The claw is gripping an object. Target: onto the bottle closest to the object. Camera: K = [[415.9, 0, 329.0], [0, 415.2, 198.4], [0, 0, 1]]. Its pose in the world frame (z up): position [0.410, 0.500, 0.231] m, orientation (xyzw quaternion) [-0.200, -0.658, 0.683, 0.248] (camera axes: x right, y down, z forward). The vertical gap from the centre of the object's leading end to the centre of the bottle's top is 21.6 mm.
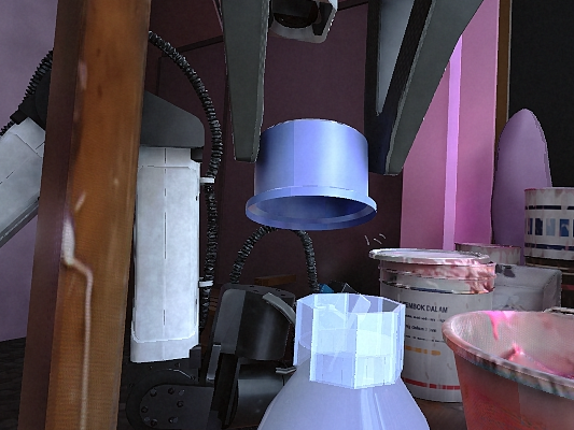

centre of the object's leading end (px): (311, 215)
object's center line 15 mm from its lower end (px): (311, 161)
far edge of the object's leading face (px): (314, 230)
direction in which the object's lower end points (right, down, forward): [0.01, 0.95, -0.30]
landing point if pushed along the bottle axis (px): (306, 300)
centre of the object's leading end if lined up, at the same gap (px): (356, 217)
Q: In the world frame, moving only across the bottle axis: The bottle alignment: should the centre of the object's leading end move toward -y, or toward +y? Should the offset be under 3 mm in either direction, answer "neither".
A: +y
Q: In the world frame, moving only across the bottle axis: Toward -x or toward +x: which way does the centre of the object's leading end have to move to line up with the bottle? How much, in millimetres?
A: 10 mm -x
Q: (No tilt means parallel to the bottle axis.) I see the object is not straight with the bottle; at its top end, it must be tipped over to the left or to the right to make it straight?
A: It must be tipped to the right.
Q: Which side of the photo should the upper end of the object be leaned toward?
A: The right.
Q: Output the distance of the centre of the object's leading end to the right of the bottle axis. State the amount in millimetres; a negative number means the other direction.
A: -11
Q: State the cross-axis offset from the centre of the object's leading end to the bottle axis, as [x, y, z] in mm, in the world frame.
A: [-9.8, 6.0, 0.0]
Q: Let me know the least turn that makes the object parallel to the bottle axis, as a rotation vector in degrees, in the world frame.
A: [-14, 6, 0]
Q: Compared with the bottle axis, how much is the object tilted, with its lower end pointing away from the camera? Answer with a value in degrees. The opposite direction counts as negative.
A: -14.5
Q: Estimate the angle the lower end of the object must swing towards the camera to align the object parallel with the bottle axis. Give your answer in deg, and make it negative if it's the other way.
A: -14.5
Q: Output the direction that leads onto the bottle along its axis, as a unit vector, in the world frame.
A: [0.00, 0.00, -1.00]
